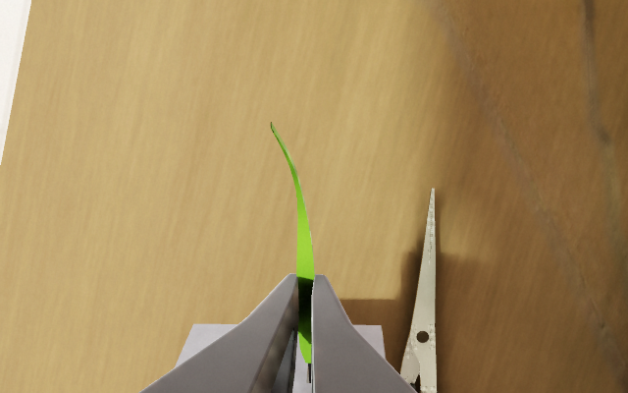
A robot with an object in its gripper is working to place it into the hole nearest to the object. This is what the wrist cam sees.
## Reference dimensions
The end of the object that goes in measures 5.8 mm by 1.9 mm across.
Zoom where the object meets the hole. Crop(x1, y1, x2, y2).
crop(220, 243, 370, 393)
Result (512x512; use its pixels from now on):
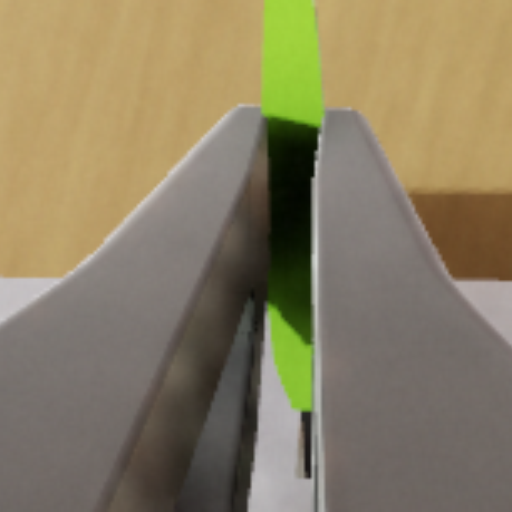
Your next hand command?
Tilt the object's rear end 7.0 degrees away from the camera, pivoting on its leading end. Turn it 2.4 degrees clockwise, as seen from its rear end. Shift the object 5 mm right. Then slide it straight in.
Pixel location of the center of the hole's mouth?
(360, 443)
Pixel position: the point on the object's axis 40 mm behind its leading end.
(283, 85)
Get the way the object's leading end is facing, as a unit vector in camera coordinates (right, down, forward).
[0.03, 0.83, 0.55]
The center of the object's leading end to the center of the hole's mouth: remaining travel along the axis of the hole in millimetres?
4 mm
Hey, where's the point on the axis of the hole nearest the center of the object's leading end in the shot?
(358, 415)
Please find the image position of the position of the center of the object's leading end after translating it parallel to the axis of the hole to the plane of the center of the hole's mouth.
(306, 428)
